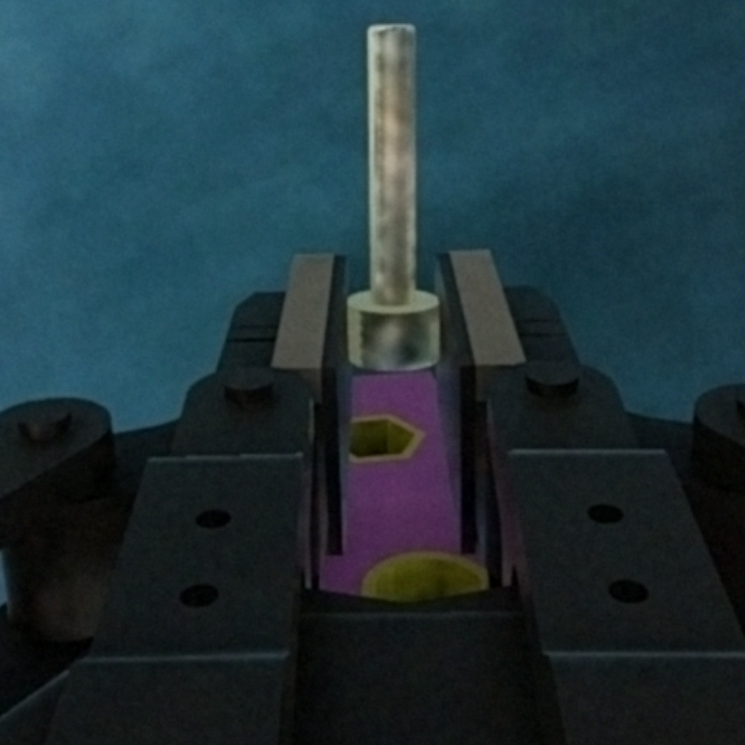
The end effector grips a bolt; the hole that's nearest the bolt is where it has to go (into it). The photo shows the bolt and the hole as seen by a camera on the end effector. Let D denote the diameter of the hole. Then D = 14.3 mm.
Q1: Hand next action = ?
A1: Tilt the bolt's rear end 6° to the near side, pivoting on its leading end. Shift the bolt 4.6 mm right and 5.1 mm to the near side. Then slide it straight in.
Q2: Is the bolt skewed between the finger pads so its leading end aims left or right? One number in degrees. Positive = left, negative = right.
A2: 1
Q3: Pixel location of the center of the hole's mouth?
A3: (429, 589)
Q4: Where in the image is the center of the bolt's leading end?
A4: (393, 357)
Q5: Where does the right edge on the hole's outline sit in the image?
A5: (484, 590)
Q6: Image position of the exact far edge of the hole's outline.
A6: (428, 558)
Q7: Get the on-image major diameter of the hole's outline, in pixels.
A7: 110 px
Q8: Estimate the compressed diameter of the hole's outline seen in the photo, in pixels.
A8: 64 px
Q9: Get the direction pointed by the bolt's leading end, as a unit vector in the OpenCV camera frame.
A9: [0.02, 0.98, 0.20]
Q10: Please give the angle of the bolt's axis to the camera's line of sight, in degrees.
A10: 72°
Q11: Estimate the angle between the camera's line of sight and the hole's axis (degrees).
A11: 56°
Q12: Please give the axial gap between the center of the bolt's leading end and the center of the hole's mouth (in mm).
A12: 30.8 mm
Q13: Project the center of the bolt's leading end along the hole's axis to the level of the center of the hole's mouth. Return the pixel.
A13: (394, 566)
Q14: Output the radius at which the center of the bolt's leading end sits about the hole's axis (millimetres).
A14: 6.9 mm
